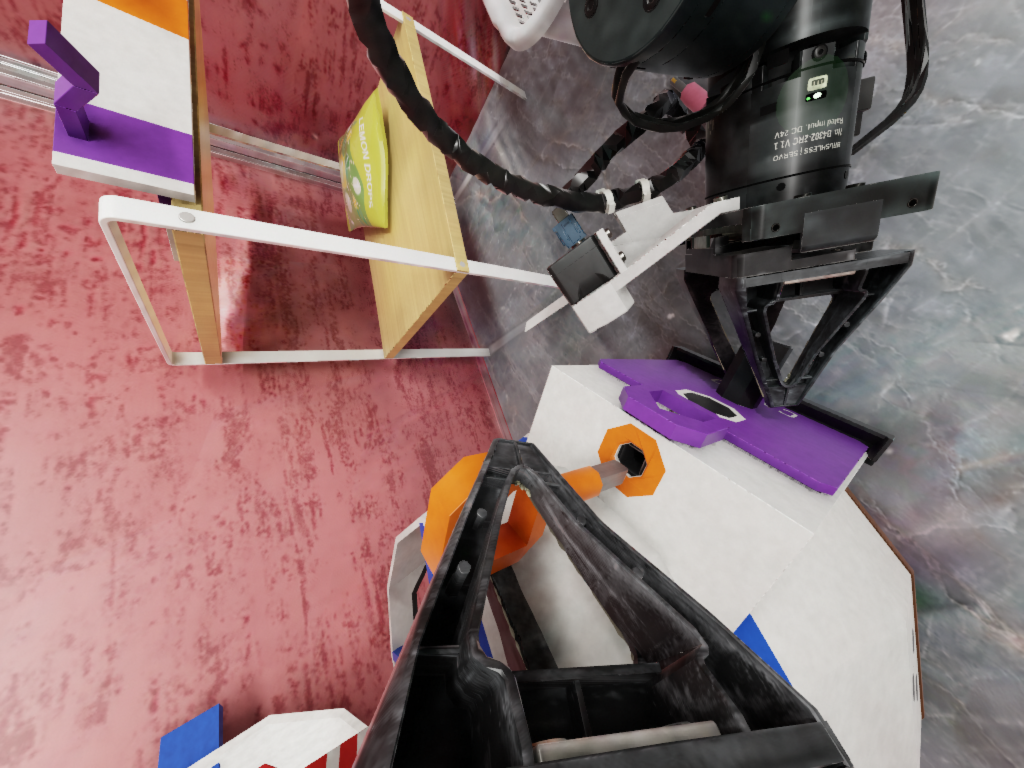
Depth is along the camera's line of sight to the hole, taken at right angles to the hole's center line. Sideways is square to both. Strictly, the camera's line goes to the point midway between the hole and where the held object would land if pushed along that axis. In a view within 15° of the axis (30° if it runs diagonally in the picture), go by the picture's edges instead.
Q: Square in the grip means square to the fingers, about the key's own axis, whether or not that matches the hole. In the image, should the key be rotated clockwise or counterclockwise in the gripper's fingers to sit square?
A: clockwise
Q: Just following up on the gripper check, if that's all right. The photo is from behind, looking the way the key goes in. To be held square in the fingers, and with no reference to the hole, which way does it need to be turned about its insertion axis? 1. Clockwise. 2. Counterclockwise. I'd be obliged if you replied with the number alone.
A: 1
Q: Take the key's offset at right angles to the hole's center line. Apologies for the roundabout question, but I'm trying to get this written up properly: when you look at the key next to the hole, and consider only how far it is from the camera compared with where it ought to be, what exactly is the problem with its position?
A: It's too far from the camera
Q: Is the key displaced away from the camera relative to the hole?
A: Yes
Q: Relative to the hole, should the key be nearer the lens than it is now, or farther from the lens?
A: Nearer
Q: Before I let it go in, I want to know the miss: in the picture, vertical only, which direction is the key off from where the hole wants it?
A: Down
